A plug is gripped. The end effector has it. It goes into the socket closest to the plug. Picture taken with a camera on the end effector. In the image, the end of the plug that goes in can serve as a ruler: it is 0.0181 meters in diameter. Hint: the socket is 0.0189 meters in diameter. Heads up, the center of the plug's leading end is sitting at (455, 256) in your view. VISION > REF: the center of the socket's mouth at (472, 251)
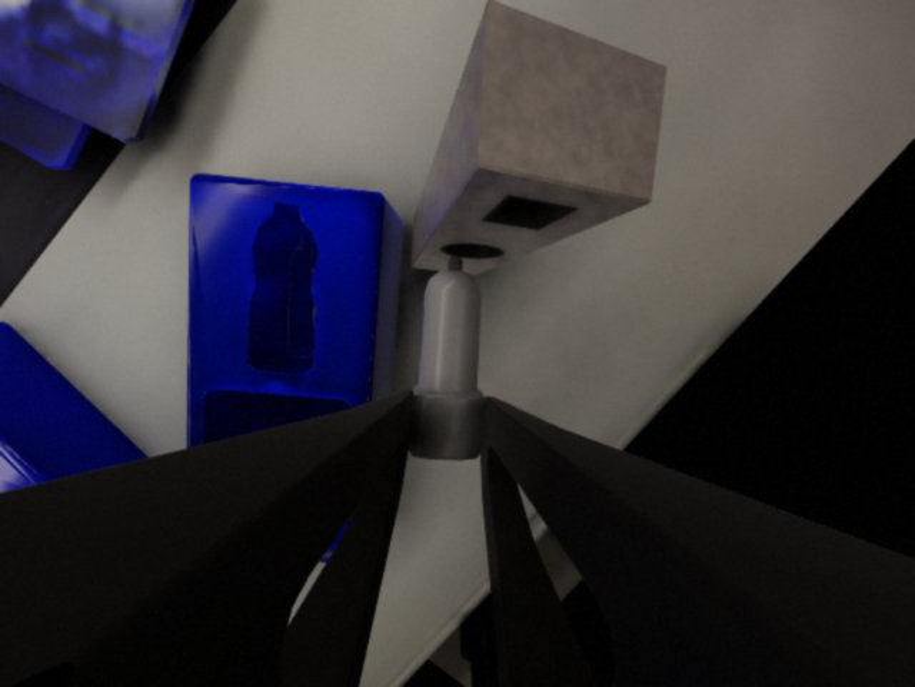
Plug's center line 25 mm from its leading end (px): (451, 334)
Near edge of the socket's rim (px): (473, 244)
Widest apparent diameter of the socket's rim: 55 px
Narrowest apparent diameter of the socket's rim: 13 px
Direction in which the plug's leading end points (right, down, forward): [0.06, -1.00, 0.02]
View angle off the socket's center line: 77°
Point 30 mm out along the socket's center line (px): (466, 338)
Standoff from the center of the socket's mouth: 3.4 mm
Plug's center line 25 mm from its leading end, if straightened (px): (450, 334)
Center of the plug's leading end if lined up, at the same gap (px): (471, 261)
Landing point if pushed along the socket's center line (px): (456, 245)
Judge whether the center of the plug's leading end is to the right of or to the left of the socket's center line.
Left
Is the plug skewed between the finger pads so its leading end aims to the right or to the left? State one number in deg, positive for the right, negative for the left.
-2
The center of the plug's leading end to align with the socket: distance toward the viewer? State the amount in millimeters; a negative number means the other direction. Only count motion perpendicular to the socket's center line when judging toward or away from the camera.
-7.5
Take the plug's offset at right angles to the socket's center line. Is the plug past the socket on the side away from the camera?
No
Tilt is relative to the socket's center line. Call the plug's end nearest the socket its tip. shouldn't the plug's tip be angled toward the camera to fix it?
yes
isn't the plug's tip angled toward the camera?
no
